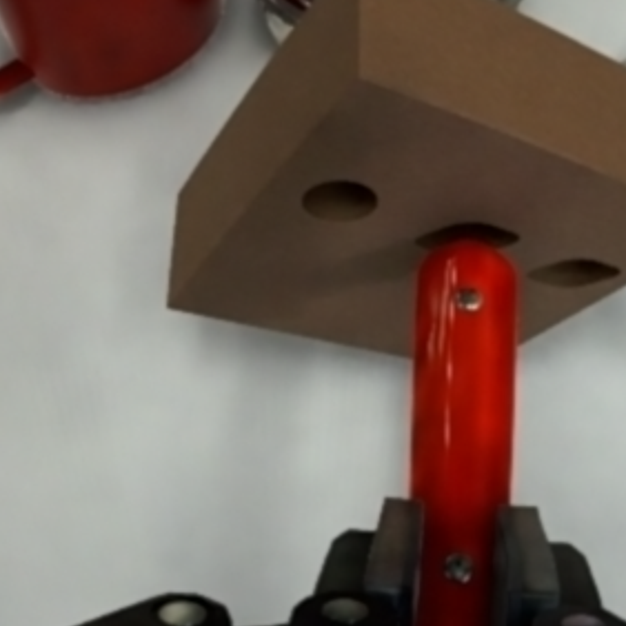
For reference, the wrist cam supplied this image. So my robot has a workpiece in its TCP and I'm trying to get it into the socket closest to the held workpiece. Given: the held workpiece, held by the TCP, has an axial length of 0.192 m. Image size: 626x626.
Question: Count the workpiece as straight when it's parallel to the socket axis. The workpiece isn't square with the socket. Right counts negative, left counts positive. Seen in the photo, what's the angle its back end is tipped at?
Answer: 5.0°

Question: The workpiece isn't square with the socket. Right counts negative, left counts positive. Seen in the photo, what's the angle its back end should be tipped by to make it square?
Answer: -5.0°

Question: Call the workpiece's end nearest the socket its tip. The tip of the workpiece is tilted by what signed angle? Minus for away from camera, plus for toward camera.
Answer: -6.4°

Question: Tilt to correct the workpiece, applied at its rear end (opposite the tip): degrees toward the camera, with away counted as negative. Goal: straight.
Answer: -6.4°
